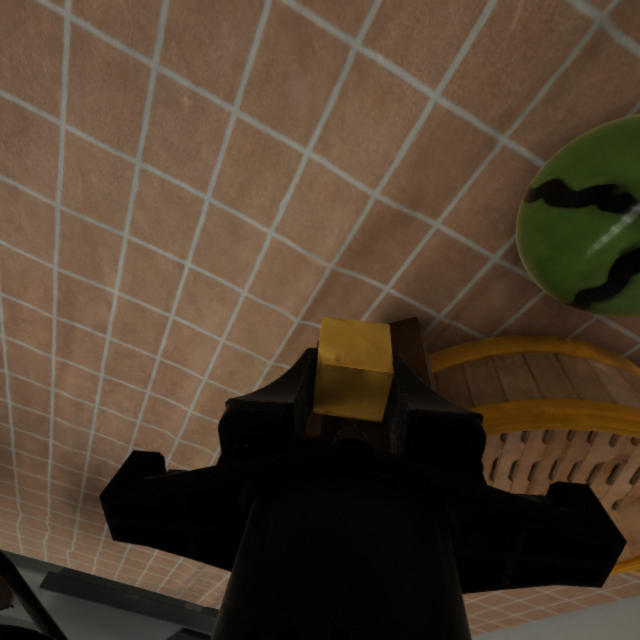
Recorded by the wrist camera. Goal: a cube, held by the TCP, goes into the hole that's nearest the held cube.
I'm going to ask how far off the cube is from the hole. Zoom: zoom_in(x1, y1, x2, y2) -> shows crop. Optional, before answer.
zoom_in(270, 290, 450, 470)
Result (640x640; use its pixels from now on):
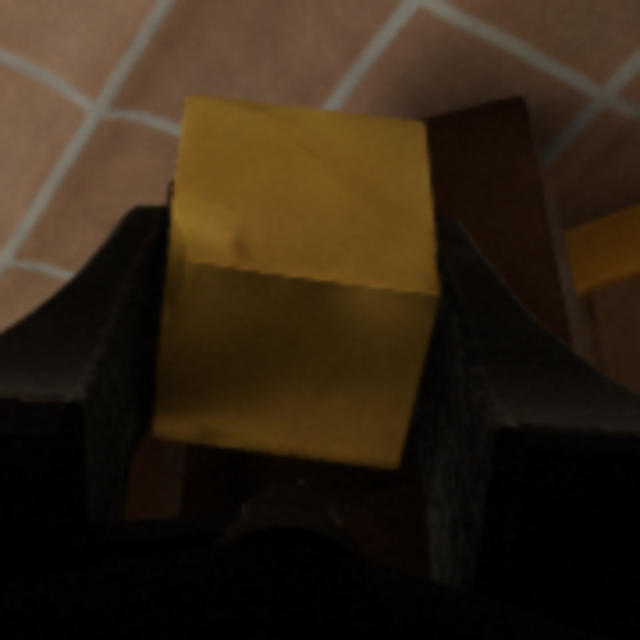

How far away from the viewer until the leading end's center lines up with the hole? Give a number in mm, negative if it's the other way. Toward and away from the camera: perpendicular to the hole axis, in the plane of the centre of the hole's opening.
+0.3

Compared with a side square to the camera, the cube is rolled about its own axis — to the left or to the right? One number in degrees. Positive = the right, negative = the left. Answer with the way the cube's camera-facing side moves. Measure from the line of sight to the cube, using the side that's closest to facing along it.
+6

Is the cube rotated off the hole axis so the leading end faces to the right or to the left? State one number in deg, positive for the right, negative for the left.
-24

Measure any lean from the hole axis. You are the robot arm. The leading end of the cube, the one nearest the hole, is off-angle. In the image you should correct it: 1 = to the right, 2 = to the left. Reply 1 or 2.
1

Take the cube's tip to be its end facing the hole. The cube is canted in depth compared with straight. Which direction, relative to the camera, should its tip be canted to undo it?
Toward the camera

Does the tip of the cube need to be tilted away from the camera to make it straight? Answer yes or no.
no

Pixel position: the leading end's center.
(279, 361)

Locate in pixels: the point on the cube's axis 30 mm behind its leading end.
(304, 211)

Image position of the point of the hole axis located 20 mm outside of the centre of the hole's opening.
(255, 311)

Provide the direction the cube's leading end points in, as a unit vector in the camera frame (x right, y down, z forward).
[-0.07, 0.79, 0.61]

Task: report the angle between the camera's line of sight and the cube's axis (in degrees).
42°

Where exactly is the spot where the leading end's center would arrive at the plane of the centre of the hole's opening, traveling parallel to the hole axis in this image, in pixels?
(299, 401)

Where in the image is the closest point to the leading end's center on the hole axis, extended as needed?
(279, 359)

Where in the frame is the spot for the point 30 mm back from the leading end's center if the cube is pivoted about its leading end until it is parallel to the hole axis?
(206, 216)

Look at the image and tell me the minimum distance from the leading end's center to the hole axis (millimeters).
0.3 mm
